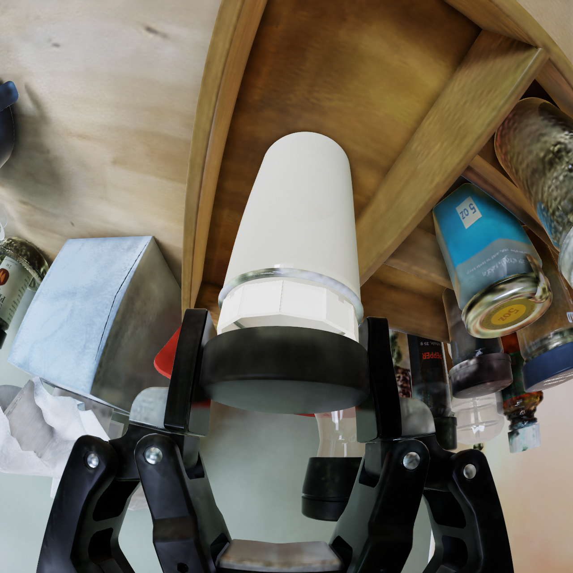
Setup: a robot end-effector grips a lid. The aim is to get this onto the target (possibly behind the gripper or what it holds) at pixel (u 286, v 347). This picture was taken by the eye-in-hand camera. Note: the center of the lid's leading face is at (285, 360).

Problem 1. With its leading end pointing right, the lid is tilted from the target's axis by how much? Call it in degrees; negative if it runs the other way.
-4
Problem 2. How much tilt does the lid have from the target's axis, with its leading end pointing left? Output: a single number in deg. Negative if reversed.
4
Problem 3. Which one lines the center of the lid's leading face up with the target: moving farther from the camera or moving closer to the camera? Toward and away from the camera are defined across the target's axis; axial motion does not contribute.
closer
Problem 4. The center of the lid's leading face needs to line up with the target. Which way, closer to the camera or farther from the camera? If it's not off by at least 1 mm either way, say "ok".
closer
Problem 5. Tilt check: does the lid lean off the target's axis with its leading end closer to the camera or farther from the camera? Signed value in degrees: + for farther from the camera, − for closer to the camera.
-1
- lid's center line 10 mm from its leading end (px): (284, 391)
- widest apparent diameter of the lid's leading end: 163 px
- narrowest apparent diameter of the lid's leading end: 57 px
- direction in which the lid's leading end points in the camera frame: [0.03, -0.82, 0.57]
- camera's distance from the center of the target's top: 8.9 cm
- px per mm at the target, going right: 3.2
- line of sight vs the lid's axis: 70°
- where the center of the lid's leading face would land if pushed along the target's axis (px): (286, 350)
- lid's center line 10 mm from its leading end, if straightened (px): (282, 391)
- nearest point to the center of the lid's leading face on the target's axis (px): (285, 358)
